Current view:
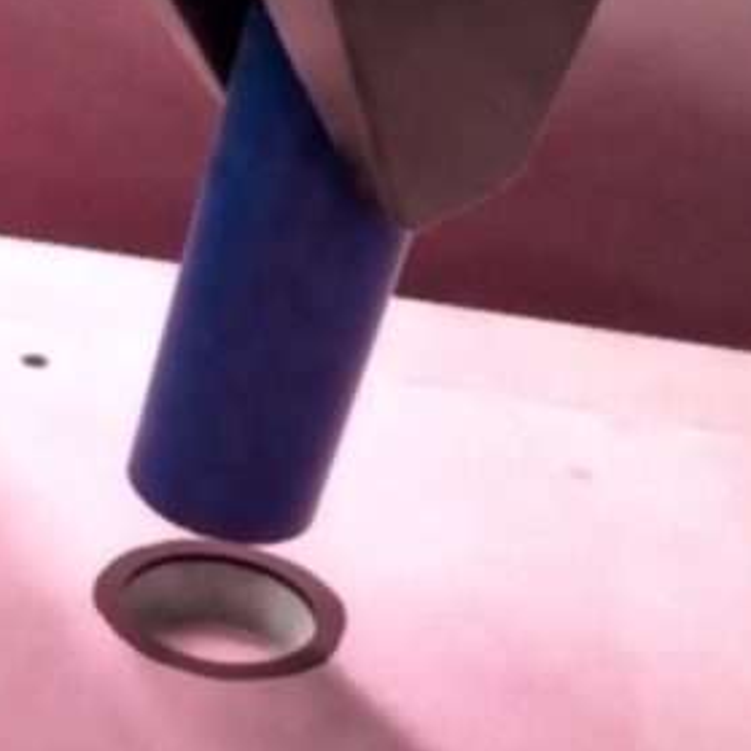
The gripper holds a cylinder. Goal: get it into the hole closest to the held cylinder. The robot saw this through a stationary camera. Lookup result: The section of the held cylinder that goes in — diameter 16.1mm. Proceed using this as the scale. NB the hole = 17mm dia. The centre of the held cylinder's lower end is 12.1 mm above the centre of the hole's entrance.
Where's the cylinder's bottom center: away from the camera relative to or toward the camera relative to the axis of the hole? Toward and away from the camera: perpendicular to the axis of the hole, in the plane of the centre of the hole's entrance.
toward
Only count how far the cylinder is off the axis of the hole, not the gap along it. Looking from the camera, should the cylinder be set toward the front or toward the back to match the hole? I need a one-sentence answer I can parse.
It should be set toward the back.
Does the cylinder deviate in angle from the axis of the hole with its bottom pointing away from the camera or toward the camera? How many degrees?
away, 1°
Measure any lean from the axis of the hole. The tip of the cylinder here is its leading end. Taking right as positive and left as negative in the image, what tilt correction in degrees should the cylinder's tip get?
7°
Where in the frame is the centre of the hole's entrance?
(219, 605)
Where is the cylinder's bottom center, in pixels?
(219, 492)
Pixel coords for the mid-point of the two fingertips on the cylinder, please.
(340, 143)
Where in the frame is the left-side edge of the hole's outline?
(122, 588)
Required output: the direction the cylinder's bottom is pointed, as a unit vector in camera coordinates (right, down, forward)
[-0.23, 0.84, 0.49]
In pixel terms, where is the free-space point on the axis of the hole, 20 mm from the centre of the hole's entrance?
(255, 399)
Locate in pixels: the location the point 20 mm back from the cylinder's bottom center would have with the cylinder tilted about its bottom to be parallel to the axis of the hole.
(257, 266)
